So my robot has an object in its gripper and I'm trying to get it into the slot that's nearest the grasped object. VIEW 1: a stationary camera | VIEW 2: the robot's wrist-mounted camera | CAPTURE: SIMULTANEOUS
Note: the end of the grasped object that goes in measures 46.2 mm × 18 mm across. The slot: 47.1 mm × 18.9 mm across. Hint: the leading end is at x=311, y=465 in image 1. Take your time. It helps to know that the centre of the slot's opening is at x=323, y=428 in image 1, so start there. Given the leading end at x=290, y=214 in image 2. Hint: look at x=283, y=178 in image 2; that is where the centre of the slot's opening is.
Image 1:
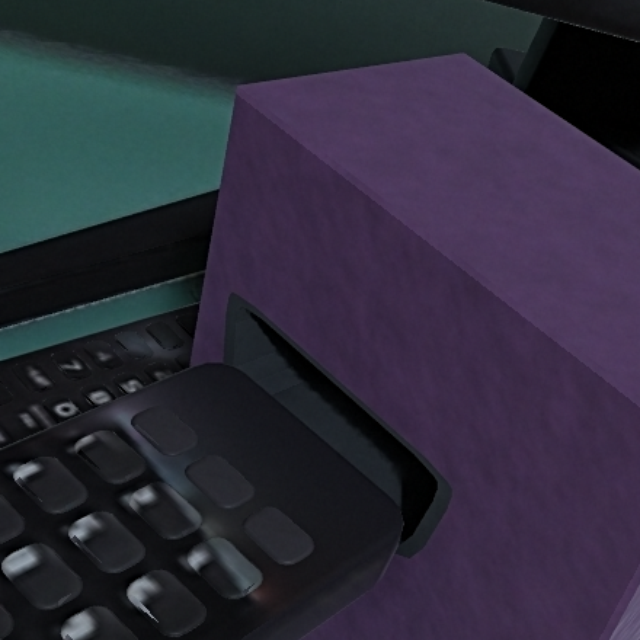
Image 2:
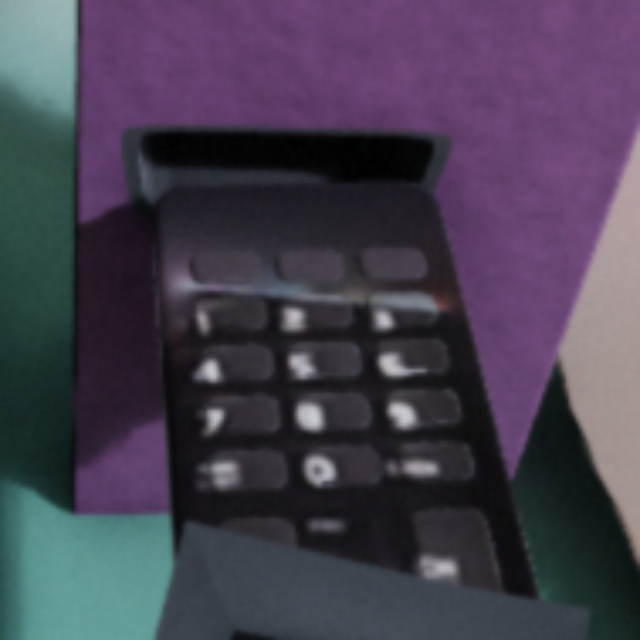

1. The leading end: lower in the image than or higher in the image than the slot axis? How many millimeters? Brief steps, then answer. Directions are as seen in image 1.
Leading end at x=311, y=465, slot at x=323, y=428
Gap along the axis ≈ 2.4 mm
Pushed straight in, it lands at x=322, y=460
Its miss has a component of 28.0 px toward the bottom of the picture
Scale that way ≈ 6.23 px/mm
Offset = 28.0 / 6.23 = 4.5 mm
Final answer: lower, 4.5 mm
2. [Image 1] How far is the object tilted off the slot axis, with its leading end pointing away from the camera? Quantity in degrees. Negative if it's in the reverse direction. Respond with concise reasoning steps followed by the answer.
If it were straight, the object would be seen about 56° from end-on
It's seen about 58° from end-on
Its tail end leans 58 - 56 = 2° further from the camera, so its leading end points nearer to the camera
Final answer: -2
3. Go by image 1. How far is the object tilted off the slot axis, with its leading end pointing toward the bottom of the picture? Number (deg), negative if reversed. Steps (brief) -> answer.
Leading end at x=311, y=465
30 mm back along its center line: x=147, y=557
If it were straight, that would be at x=145, y=547
The difference has a component of 10.0 px toward the bottom of the picture
At about 7.15 px/mm, that's 10.0 / 7.15 = 1.4 mm
Its tail end leans asin(1.4 / 30) = 3° that way, so its leading end points toward the top of the picture
Final answer: -3
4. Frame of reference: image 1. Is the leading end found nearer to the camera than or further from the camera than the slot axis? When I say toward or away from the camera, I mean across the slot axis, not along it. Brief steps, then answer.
Image 1: leading end at x=311, y=465, slot at x=323, y=428
Image 2: leading end at x=290, y=214, slot at x=283, y=178
Let g be the gap along the axis, d the offset away from image 1's camera, and s the offset downward in image 1
s ≈ 4.5 mm
In image 1 it looks 4.2 mm out along the axis: 0.82 g + 0.57 d - 0.01 s = 4.2
In image 2 it looks 0.3 mm across the axis (right is positive): -0.72 d + 0.69 s = 0.3
Solving: g = 2.5 mm, d = 3.9 mm
Final answer: further
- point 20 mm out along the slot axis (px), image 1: x=218, y=477
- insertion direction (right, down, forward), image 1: [0.60, -0.28, 0.75]
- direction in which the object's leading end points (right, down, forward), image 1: [0.60, -0.33, 0.73]
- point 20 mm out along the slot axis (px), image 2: x=296, y=266
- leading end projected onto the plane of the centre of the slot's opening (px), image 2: x=289, y=204
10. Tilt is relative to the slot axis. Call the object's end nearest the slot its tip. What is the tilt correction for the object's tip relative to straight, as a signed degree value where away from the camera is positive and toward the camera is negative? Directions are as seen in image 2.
+3°
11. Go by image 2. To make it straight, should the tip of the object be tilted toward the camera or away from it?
The tip should be tilted 3° away from the camera.
